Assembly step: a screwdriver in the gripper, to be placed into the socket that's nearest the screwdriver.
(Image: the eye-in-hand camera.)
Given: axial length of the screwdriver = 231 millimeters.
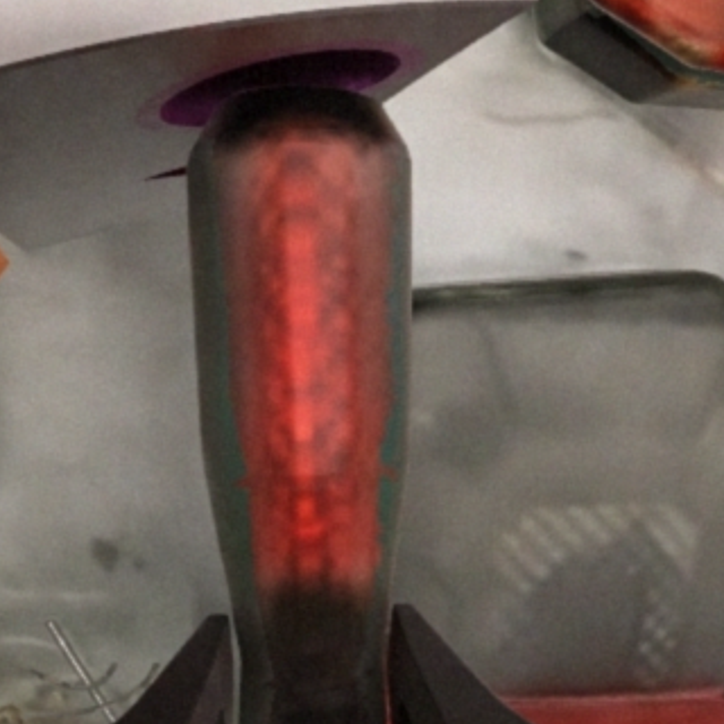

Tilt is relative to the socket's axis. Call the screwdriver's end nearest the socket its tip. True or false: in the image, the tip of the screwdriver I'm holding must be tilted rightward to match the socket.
False

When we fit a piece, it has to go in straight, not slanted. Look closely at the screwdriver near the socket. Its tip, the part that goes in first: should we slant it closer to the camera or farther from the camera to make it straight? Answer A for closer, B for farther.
A

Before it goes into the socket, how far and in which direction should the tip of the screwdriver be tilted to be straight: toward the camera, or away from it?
4° toward the camera

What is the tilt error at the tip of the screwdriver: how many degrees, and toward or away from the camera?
4° away from the camera

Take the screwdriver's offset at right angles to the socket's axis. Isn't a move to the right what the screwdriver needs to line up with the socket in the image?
No

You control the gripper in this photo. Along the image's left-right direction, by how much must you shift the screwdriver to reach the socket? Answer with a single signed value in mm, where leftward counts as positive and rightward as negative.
+1.7 mm

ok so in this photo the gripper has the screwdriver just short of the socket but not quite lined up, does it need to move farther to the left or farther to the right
farther to the left
